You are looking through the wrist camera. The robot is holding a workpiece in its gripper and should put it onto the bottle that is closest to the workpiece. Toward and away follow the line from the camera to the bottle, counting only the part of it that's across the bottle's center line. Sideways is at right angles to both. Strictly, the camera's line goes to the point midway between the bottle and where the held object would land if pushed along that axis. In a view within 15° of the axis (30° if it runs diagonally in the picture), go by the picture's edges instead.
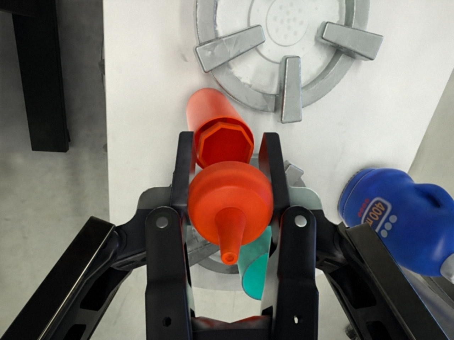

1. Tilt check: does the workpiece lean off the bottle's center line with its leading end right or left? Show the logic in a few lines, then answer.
Leading end at (230, 199)
30 mm back along its center line: (233, 251)
If it were straight, that would be at (251, 248)
The difference has a component of 17.3 px left
At about 3.27 px/mm, that's 17.3 / 3.27 = 5.3 mm
Its rear end leans asin(5.3 / 30) = 10° that way, so its leading end points right
Answer: Right

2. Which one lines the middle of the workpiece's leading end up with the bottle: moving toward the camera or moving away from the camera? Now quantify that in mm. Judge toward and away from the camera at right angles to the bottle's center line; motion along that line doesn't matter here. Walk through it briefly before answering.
Leading end at (230, 199), bottle at (226, 152)
Gap along the axis ≈ 32.9 mm
Pushed straight on, it lands at (216, 168)
Its miss has a component of 9.7 px away from the camera
Scale that way ≈ 1.77 px/mm
Offset = 9.7 / 1.77 = 5.5 mm
Answer: Toward, 5.5 mm

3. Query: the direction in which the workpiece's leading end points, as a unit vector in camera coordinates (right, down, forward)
[-0.02, -0.42, 0.91]

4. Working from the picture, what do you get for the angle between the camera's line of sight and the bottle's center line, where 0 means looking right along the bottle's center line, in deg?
23 degrees

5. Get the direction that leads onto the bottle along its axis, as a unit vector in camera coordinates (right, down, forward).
[-0.21, -0.40, 0.89]
